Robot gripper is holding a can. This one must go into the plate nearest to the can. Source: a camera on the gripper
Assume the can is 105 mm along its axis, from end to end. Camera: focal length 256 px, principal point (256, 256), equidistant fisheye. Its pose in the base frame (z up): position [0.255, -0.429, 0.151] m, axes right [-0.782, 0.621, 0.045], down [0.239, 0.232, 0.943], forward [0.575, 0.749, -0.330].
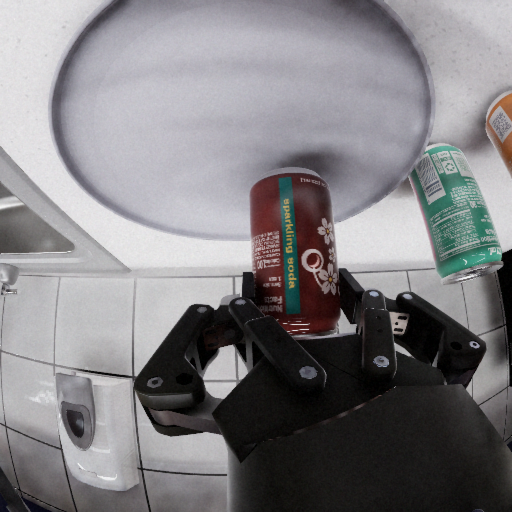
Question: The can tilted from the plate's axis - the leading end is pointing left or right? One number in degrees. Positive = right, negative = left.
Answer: 2
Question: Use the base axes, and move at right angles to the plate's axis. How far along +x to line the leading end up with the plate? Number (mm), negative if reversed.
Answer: 16.9
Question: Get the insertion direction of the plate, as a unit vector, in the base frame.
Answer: [0.00, 0.00, -1.00]
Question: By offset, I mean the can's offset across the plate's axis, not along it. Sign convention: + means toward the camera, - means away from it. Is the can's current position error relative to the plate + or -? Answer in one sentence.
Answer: The error is -.
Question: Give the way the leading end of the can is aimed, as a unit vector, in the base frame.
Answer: [-0.12, -0.13, -0.98]
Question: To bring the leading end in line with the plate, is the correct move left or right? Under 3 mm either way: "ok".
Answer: left
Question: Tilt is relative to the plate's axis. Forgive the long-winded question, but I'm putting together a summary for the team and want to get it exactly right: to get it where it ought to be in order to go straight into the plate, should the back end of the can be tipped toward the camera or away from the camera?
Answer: Toward
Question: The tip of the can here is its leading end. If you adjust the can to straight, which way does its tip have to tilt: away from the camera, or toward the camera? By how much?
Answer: Away from the camera, 10 degrees
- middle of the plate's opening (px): (243, 166)
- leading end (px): (288, 181)
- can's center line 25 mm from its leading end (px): (291, 214)
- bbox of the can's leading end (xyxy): [256, 166, 321, 194]
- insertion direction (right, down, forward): [-0.05, -0.94, 0.33]
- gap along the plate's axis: 4.7 mm
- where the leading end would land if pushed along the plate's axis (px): (288, 176)
